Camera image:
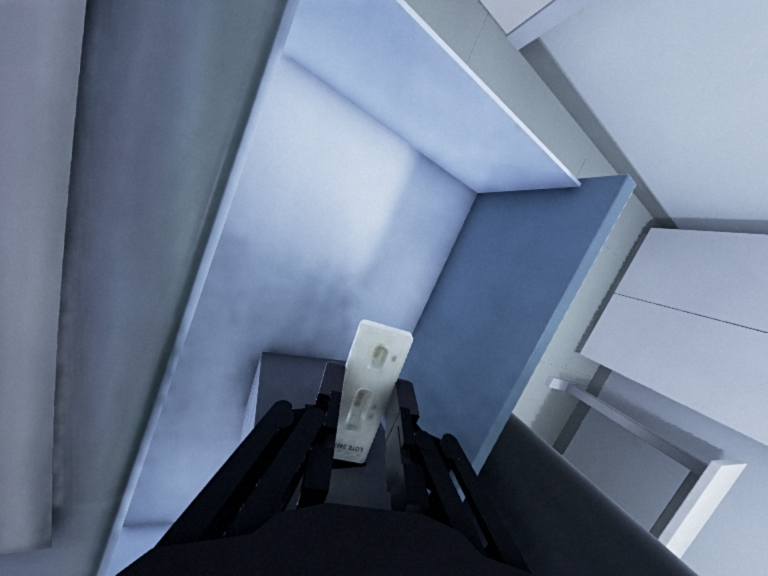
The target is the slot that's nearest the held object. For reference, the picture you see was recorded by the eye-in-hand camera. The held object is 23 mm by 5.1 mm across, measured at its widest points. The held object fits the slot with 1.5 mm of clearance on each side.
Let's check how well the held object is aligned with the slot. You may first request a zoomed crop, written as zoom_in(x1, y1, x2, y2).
zoom_in(220, 316, 480, 576)
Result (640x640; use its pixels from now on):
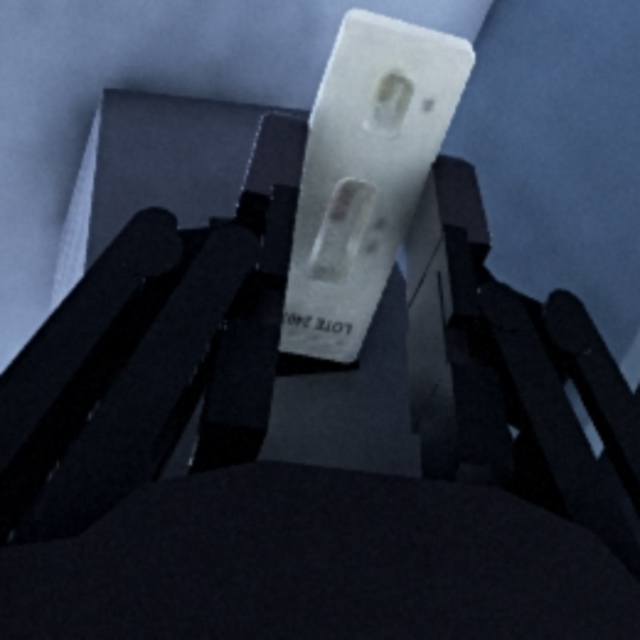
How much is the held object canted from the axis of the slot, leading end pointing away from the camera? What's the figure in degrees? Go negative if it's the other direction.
3.2
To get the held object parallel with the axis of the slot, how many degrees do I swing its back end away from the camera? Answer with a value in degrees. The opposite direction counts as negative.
3.2
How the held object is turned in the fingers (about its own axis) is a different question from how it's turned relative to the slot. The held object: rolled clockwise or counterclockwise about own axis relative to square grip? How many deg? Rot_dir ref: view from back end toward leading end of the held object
Clockwise, 0.3°
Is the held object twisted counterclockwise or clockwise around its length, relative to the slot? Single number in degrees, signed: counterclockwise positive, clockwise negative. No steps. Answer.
-16.6
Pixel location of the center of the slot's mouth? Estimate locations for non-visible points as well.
(294, 356)
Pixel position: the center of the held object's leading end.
(297, 343)
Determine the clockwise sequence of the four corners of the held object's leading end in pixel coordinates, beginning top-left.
(240, 320), (353, 342), (354, 365), (236, 344)
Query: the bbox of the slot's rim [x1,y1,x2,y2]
[225, 334, 361, 381]
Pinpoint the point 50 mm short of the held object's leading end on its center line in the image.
(379, 121)
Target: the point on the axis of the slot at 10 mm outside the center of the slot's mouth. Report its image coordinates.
(310, 313)
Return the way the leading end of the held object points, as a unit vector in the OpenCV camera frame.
[-0.32, 0.92, 0.22]
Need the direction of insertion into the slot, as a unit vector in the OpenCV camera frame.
[-0.33, 0.93, 0.16]
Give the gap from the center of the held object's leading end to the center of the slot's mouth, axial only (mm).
2.8 mm
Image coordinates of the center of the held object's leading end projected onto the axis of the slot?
(299, 344)
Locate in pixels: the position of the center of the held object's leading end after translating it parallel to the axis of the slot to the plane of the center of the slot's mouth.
(292, 355)
